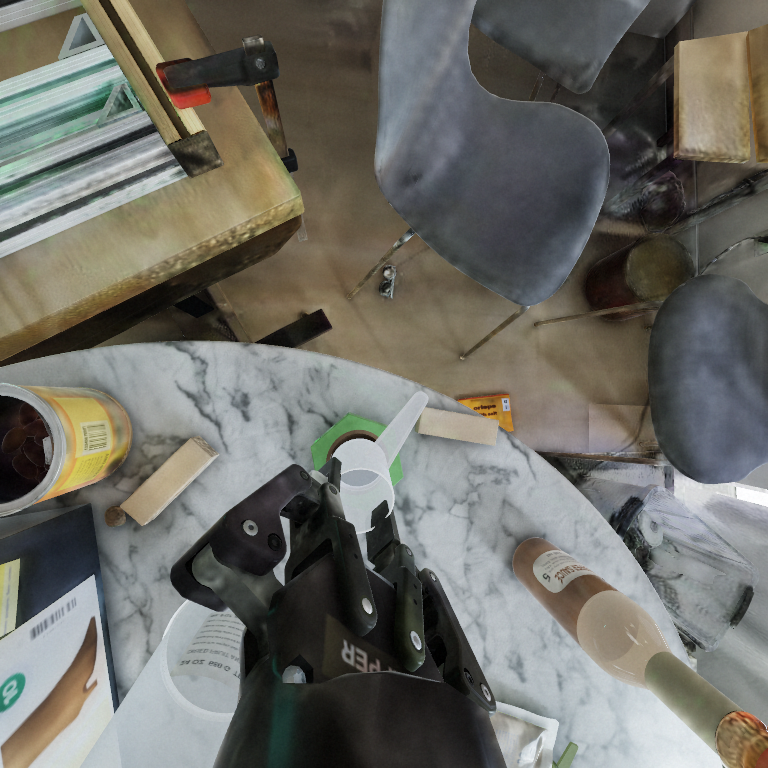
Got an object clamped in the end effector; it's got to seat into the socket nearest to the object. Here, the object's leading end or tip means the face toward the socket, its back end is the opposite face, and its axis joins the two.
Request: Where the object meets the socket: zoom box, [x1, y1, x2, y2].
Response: [290, 410, 400, 520]
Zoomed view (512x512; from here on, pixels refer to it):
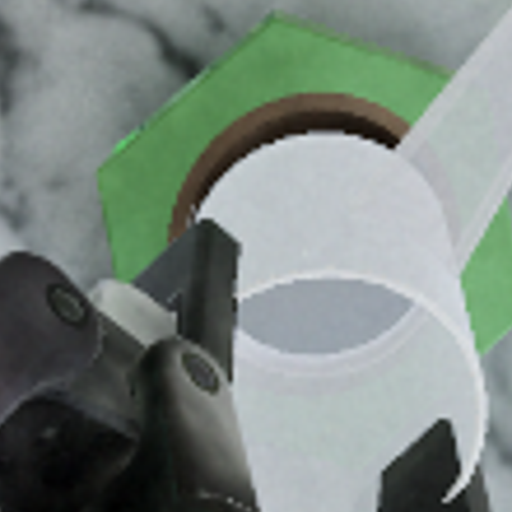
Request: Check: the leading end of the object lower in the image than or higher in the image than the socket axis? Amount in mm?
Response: 0 mm
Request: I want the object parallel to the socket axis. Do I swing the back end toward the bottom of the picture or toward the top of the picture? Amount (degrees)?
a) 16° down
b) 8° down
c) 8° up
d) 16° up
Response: d
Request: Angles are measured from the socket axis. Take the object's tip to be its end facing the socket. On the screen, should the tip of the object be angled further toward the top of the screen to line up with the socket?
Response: No
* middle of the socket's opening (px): (315, 243)
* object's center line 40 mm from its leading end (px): (321, 390)
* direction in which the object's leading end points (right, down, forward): [-0.09, -0.23, 0.97]
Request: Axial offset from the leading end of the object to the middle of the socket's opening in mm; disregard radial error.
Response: Hard to tell when looking along the axis: about 0 to 20 mm. A side view would settle it.
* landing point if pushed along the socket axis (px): (318, 241)
